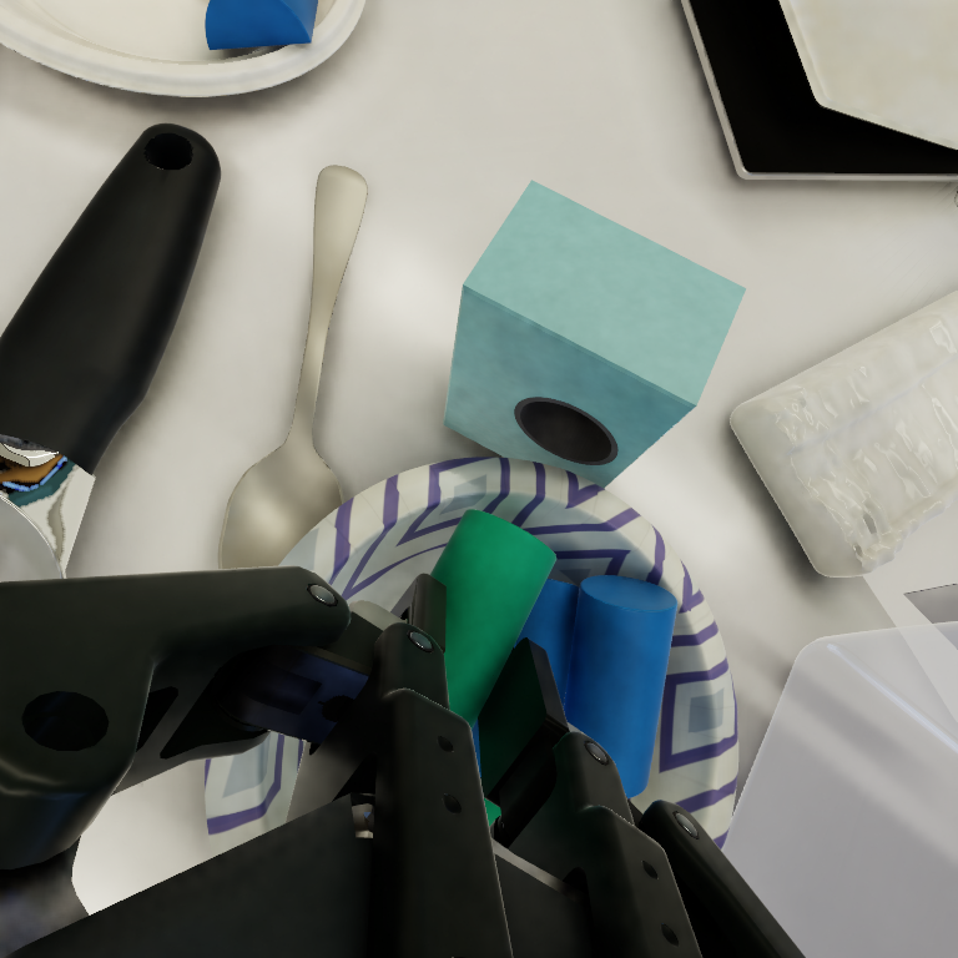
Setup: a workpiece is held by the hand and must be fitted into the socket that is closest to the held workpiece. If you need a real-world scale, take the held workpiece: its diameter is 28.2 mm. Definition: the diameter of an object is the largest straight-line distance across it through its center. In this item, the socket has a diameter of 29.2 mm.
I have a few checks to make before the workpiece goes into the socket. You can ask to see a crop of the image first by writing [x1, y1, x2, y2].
[370, 350, 720, 700]
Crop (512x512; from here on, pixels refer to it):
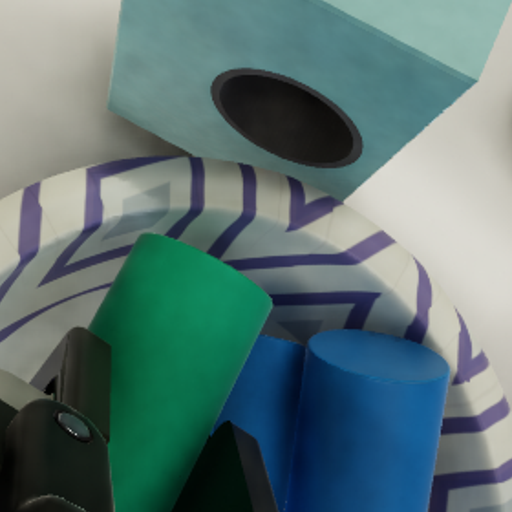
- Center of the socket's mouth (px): (284, 121)
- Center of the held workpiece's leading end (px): (205, 269)
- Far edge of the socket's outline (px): (270, 148)
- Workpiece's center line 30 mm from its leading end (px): (129, 415)
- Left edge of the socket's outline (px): (219, 89)
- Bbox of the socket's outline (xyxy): [219, 74, 353, 162]
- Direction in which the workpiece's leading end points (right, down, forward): [0.47, -0.85, 0.25]
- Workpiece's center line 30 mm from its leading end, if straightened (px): (130, 415)
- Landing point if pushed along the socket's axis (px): (282, 120)

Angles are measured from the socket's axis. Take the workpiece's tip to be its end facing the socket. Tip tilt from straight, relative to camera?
5° toward the camera.

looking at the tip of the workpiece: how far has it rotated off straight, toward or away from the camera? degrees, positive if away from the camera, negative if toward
-5°
